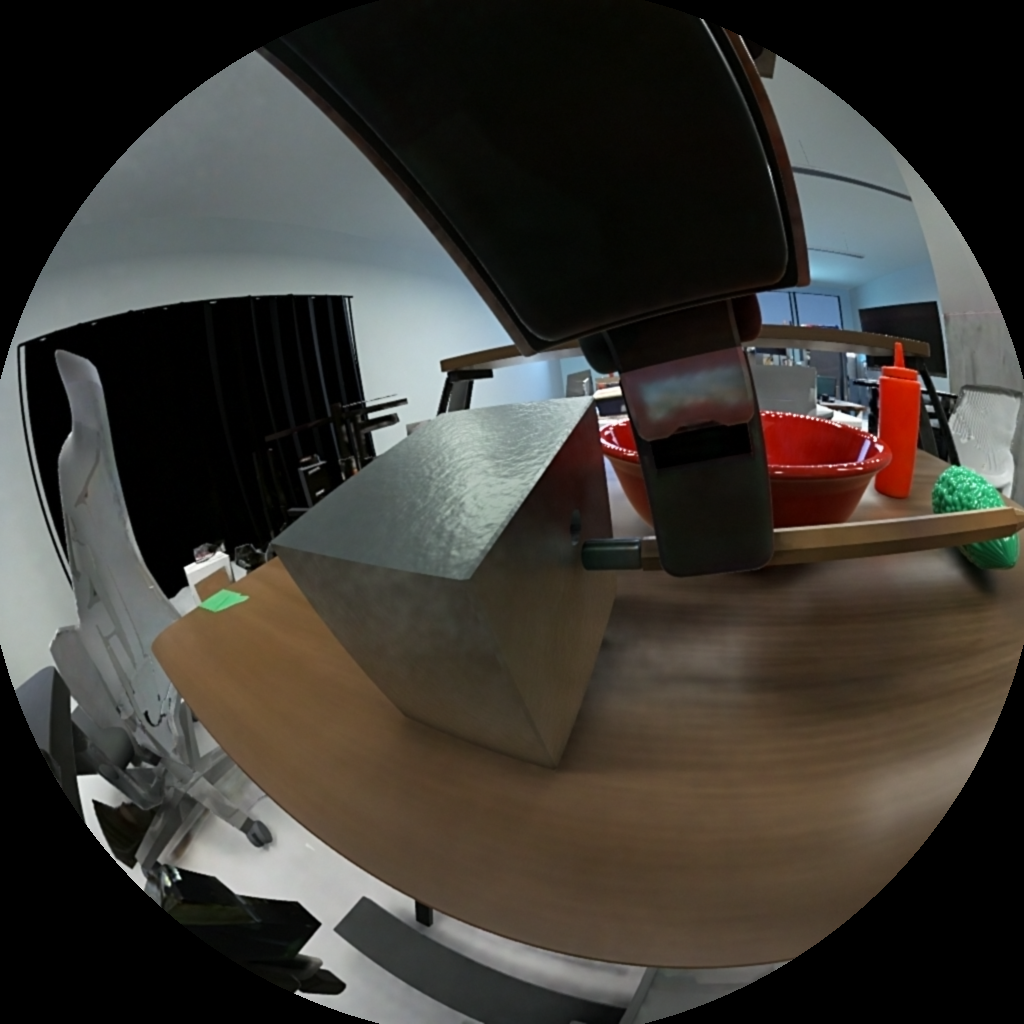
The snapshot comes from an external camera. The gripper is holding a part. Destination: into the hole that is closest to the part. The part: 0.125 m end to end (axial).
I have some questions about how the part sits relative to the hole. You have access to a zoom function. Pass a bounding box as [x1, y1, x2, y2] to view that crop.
[520, 480, 680, 640]
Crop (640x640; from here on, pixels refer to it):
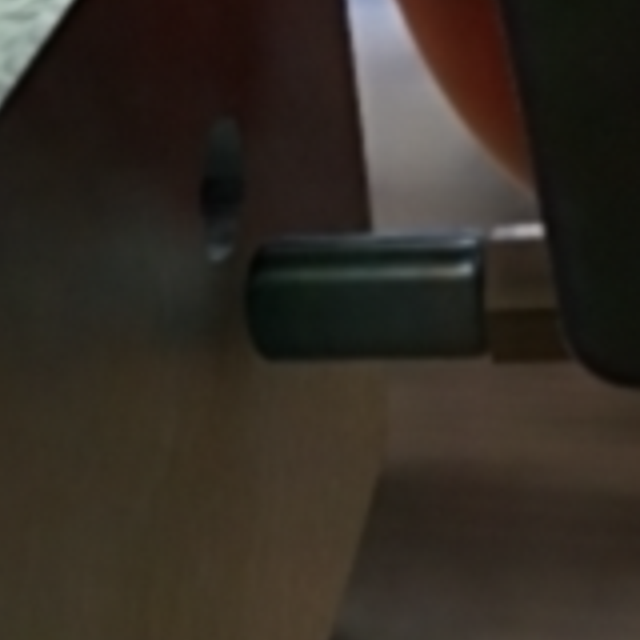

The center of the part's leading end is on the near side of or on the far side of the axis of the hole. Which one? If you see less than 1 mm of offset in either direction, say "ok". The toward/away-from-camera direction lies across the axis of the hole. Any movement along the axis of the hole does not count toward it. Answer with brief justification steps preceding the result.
Leading end at [259, 301], hole at [223, 188]
Gap along the axis ≈ 1.3 mm
Pushed straight in, it lands at [237, 299]
Its miss has a component of 20.3 px to the far side
Scale that way ≈ 5.36 px/mm
Offset = 20.3 / 5.36 = 3.8 mm
Answer: Far side

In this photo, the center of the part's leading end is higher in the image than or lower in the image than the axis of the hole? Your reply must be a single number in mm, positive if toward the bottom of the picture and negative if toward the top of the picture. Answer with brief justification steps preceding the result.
Leading end at [259, 301], hole at [223, 188]
Gap along the axis ≈ 1.3 mm
Pushed straight in, it lands at [237, 299]
Its miss has a component of 110.5 px toward the bottom of the picture
Scale that way ≈ 18.71 px/mm
Offset = 110.5 / 18.71 = 5.9 mm
Answer: 5.9

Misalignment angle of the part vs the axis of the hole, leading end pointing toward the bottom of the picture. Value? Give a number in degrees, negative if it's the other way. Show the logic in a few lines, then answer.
Leading end at [259, 301]
10 mm back along its center line: [439, 296]
If it were straight, that would be at [440, 313]
The difference has a component of 17.1 px toward the top of the picture
At about 19.13 px/mm, that's 17.1 / 19.13 = 0.9 mm
Its back end leans asin(0.9 / 10) = 5° that way, so its leading end points toward the bottom of the picture
Answer: 5

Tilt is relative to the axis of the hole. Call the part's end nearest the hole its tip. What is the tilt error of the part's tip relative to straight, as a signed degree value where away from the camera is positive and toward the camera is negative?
+3°

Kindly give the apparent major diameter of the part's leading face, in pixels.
124 px

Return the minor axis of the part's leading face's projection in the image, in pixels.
39 px

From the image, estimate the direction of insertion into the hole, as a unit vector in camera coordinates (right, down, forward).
[-0.89, -0.03, 0.46]
